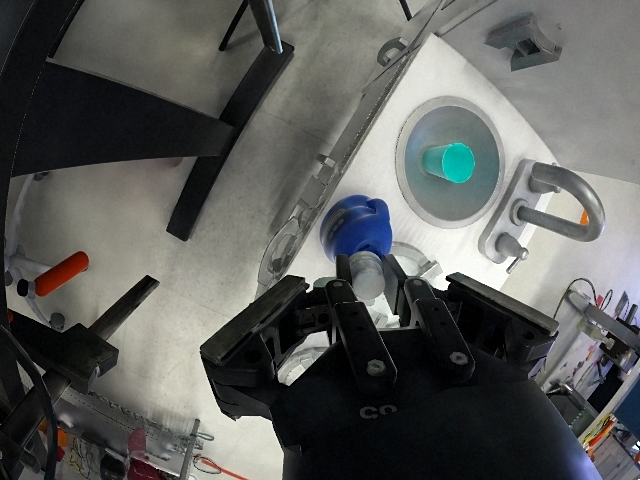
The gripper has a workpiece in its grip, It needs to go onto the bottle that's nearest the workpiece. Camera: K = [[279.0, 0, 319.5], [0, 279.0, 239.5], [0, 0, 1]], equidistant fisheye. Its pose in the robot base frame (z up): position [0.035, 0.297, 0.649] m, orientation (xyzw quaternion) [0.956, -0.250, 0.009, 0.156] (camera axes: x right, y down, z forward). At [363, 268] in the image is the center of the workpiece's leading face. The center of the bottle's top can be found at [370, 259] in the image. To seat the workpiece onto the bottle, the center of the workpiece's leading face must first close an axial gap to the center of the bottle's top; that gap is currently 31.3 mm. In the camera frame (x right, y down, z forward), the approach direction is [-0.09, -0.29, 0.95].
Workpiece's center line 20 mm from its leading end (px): [368, 283]
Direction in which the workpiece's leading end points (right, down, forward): [-0.01, -0.32, 0.95]
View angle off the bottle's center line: 26°
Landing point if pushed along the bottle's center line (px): [353, 252]
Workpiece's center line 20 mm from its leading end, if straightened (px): [371, 282]

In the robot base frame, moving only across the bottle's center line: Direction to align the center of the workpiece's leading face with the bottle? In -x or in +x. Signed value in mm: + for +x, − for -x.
9.4

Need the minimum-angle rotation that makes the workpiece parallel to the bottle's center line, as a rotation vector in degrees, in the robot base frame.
[1, 5, 0]

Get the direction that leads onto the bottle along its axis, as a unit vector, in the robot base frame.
[0.00, 0.00, -1.00]

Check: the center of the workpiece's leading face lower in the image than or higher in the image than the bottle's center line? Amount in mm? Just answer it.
Higher, 6.1 mm

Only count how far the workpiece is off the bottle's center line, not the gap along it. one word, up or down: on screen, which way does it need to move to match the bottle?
down

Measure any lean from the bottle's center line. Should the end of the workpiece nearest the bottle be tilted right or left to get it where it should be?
left
